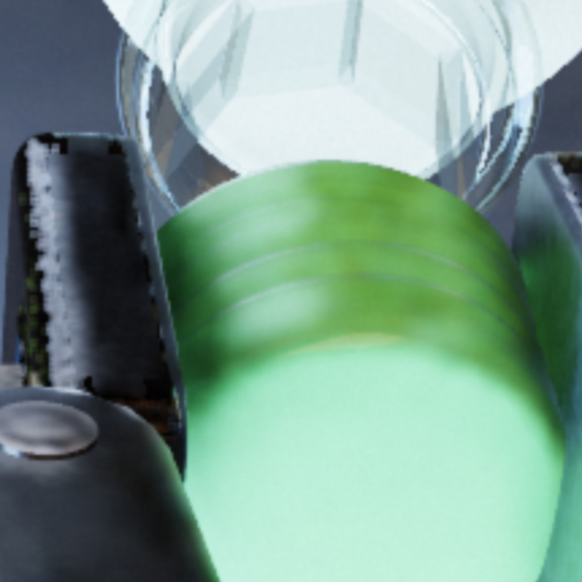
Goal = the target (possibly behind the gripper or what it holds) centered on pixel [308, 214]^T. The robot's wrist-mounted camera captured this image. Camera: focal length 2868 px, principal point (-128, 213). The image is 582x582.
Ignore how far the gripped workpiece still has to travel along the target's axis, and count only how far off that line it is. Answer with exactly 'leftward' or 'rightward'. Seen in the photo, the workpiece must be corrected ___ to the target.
leftward
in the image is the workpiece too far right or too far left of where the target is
too far right
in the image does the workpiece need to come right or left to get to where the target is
left
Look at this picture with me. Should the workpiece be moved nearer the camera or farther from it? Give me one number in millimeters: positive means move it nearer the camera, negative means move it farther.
+6.0 mm
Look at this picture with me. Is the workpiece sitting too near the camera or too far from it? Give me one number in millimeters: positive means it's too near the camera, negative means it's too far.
-6.0 mm
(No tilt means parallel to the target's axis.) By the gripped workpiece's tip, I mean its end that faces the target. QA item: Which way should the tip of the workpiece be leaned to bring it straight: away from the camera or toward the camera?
The tip should be leaned 7.1° away from the camera.
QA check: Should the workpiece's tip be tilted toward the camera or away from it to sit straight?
The tip should be tilted 7.1° away from the camera.
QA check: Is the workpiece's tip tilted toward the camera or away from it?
The tip is tilted 7.1° toward the camera.
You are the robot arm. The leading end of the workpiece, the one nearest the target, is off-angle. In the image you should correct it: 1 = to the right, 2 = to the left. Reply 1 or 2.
1
